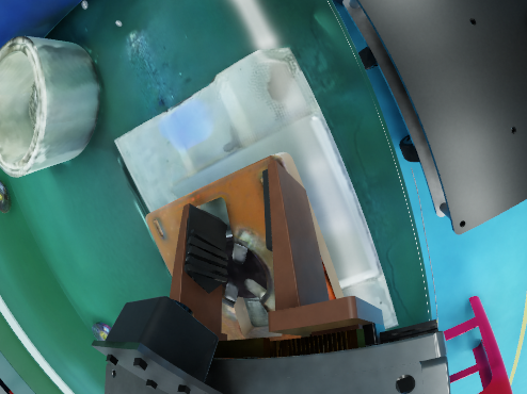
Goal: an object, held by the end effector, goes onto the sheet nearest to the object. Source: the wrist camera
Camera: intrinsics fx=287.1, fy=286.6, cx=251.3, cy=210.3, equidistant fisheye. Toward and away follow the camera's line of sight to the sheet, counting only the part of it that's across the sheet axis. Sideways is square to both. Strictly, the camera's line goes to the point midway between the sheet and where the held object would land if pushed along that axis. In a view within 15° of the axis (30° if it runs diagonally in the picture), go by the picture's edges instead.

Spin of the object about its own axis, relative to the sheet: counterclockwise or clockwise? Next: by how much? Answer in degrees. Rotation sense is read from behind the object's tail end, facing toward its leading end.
Clockwise, 0.9°

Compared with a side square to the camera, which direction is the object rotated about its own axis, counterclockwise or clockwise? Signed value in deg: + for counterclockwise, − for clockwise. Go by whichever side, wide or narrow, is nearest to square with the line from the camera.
-26.2

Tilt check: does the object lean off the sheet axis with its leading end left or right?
Right

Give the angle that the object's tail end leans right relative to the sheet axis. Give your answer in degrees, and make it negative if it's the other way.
-13.0

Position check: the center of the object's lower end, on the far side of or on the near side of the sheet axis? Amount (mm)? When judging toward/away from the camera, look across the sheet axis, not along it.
Far side, 6 mm

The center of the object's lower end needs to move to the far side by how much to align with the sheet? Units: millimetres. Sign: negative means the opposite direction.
-6

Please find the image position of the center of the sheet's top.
(258, 241)

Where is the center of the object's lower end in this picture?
(246, 266)

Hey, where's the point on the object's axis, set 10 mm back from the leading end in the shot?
(238, 273)

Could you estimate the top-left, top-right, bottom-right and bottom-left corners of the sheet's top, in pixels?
(108, 144), (284, 36), (398, 325), (241, 363)

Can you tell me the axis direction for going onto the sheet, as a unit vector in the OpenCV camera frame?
[0.21, -0.34, 0.92]

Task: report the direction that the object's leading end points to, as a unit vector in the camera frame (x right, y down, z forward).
[0.43, -0.28, 0.86]

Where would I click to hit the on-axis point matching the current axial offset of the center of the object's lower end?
(251, 258)

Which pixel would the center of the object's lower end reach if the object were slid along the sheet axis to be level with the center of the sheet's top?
(254, 248)
